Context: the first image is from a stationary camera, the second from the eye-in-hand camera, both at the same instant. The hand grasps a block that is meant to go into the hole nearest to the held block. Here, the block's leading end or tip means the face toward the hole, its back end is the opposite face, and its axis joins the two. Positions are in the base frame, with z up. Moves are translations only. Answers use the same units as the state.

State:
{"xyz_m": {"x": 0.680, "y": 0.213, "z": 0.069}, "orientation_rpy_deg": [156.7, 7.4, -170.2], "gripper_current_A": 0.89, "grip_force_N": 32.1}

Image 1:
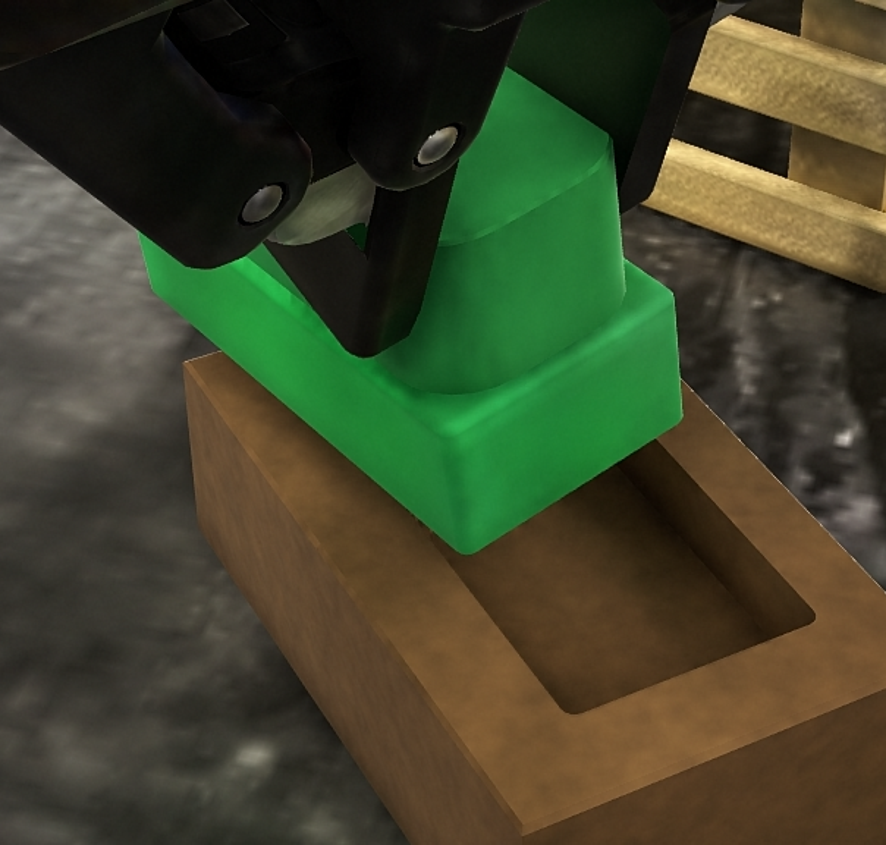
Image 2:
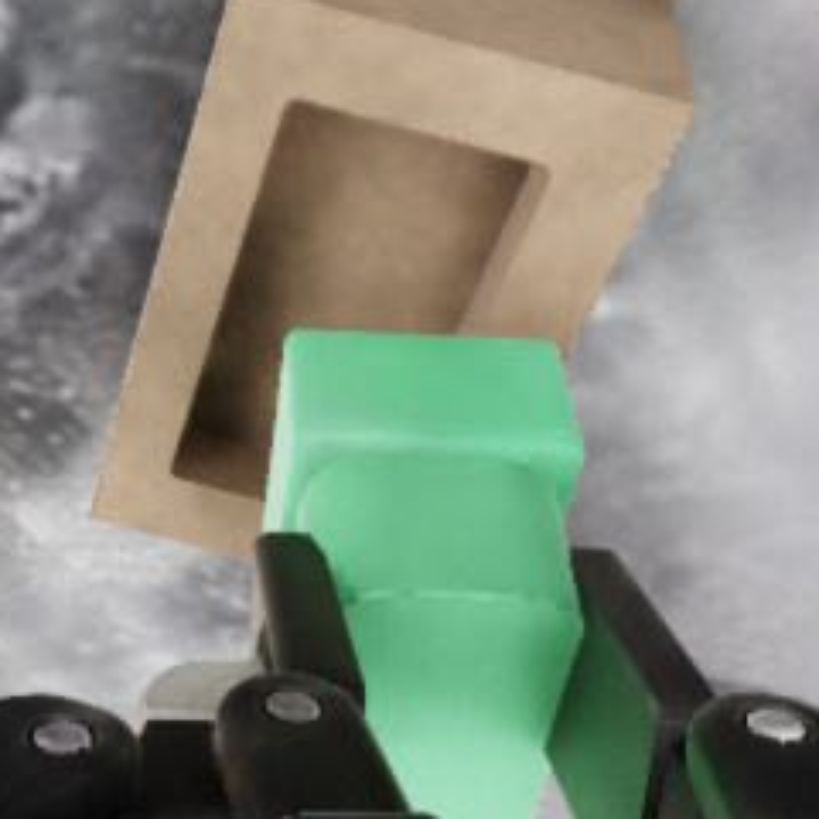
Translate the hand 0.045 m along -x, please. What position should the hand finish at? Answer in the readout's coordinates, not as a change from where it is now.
{"x": 0.635, "y": 0.213, "z": 0.069}
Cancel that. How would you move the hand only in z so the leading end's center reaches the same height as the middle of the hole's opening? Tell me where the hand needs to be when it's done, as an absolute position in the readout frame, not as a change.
{"x": 0.680, "y": 0.213, "z": 0.054}
